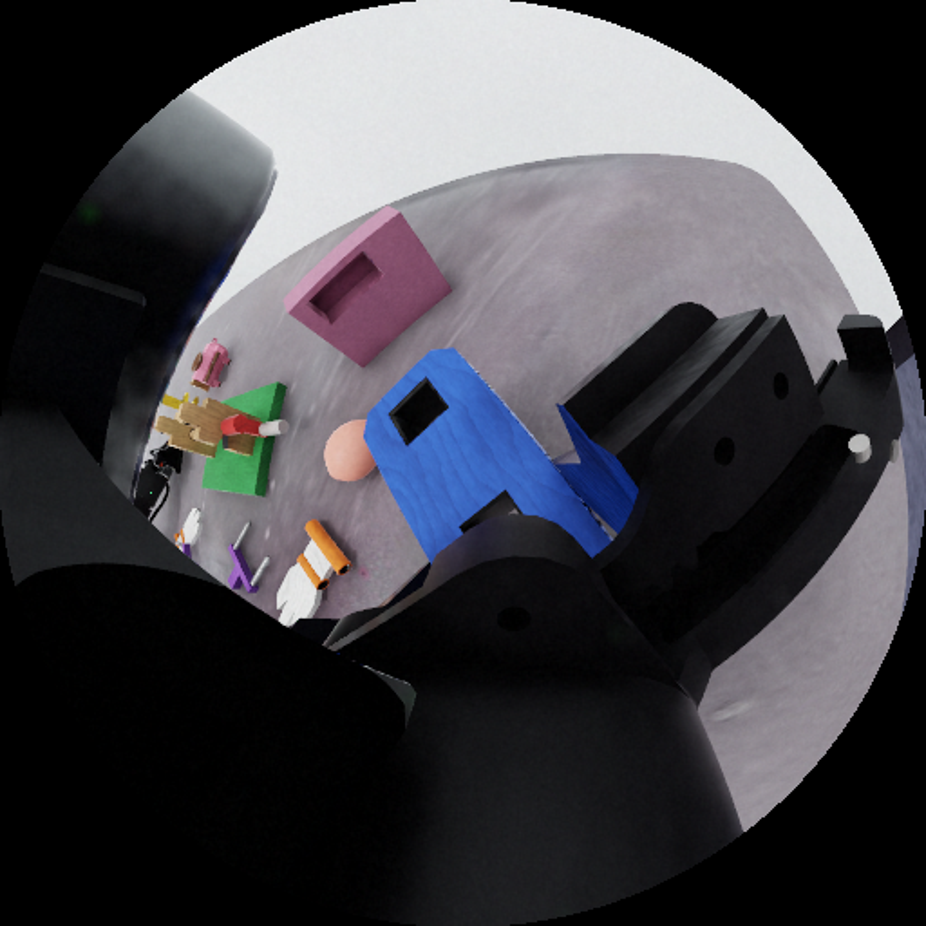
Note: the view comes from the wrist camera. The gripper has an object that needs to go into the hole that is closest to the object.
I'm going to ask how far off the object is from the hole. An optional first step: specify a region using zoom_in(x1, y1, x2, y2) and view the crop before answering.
zoom_in(130, 120, 620, 610)
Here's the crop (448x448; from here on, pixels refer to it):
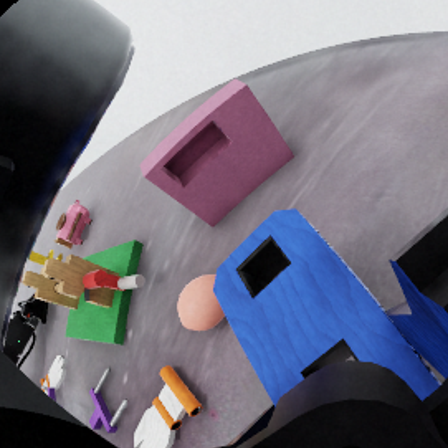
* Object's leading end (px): [260, 249]
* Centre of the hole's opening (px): [197, 154]
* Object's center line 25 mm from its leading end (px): [284, 283]
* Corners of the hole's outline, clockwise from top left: [160, 169], [213, 119], [233, 142], [183, 187]
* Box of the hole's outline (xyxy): [160, 119, 233, 187]
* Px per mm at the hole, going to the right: 1.2

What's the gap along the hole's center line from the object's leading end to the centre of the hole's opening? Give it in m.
Hard to tell at this size: about 0.1230 to 0.1510 m. A closer look would settle it.
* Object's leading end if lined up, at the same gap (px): [271, 254]
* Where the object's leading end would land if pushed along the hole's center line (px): [188, 150]

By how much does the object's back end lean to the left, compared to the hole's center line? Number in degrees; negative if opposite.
1

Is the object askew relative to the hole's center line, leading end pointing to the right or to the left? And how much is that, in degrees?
1 degree right

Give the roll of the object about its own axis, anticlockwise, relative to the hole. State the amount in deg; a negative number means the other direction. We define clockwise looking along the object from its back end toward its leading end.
5

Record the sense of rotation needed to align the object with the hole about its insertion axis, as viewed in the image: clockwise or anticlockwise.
clockwise

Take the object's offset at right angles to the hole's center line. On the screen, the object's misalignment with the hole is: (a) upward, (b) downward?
(a) upward

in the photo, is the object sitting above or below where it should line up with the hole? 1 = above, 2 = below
1
